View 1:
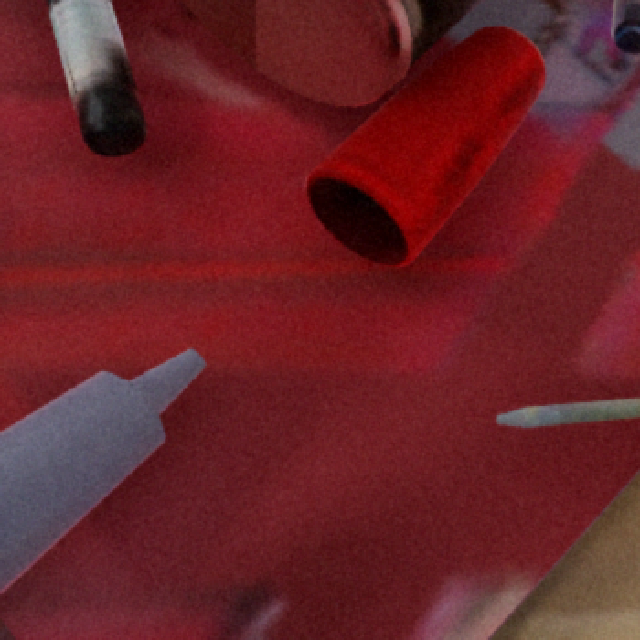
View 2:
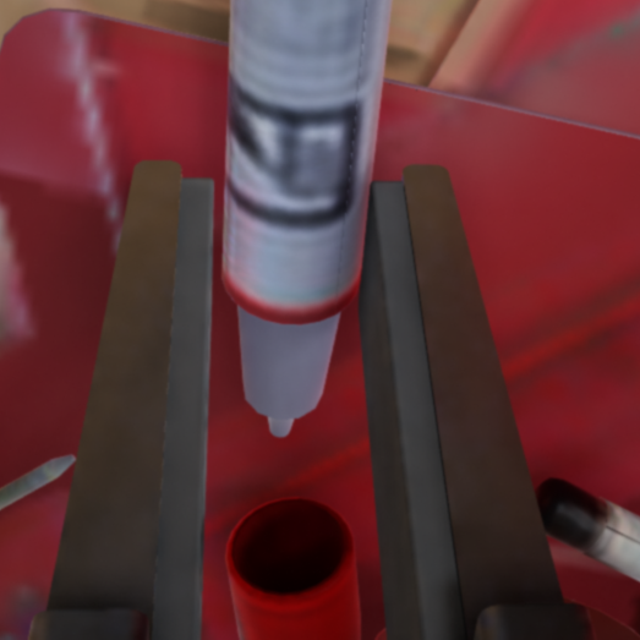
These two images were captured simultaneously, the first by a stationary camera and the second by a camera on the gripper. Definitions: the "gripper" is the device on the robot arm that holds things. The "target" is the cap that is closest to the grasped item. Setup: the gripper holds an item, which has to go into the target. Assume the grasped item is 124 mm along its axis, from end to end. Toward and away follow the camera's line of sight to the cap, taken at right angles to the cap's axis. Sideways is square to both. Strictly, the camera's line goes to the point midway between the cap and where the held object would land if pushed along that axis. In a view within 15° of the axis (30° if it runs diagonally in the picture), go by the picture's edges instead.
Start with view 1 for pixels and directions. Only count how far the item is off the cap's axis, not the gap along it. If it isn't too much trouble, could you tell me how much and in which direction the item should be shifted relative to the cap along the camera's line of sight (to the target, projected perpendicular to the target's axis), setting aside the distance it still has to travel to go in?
2 mm away from the camera
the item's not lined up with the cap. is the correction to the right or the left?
to the right
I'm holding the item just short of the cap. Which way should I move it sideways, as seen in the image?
Right.
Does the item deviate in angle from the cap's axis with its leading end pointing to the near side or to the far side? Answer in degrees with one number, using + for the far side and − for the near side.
0
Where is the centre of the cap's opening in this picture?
[357, 222]
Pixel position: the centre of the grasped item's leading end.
[197, 357]
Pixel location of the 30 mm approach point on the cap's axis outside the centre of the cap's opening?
[153, 433]
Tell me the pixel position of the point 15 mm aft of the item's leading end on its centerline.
[44, 472]
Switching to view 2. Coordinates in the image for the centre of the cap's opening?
[289, 545]
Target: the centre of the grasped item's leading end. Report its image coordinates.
[279, 429]
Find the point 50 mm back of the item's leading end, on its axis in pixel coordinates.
[311, 76]
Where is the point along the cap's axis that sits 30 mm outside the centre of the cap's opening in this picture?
[269, 364]
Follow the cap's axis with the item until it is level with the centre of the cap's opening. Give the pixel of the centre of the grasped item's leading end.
[295, 565]
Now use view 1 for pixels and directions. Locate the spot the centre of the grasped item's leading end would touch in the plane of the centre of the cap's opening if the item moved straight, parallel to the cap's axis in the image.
[350, 204]
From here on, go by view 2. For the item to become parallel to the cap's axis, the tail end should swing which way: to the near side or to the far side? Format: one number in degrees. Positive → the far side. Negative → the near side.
+6
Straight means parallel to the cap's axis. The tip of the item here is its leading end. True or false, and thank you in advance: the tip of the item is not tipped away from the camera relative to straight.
False
